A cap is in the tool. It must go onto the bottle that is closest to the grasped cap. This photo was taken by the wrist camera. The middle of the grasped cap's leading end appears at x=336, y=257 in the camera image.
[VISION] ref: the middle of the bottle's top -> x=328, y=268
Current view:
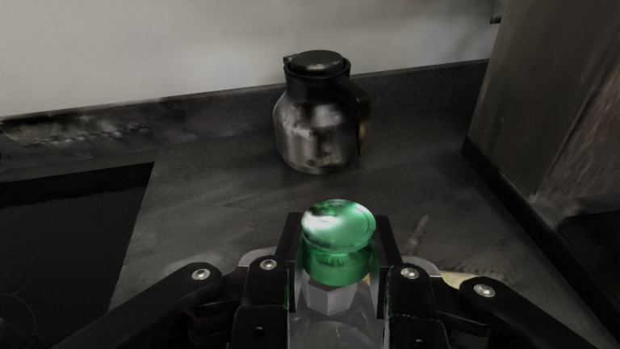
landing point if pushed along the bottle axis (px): x=336, y=264
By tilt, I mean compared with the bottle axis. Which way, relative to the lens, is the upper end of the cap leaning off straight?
Away from the lens
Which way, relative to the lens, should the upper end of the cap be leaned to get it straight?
Toward the lens
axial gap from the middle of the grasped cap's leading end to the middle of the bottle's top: 4.9 mm
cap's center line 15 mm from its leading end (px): x=337, y=230
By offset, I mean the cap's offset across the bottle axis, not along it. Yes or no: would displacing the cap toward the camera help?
Yes
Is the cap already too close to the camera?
No
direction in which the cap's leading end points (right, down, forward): [0.02, 0.84, 0.54]
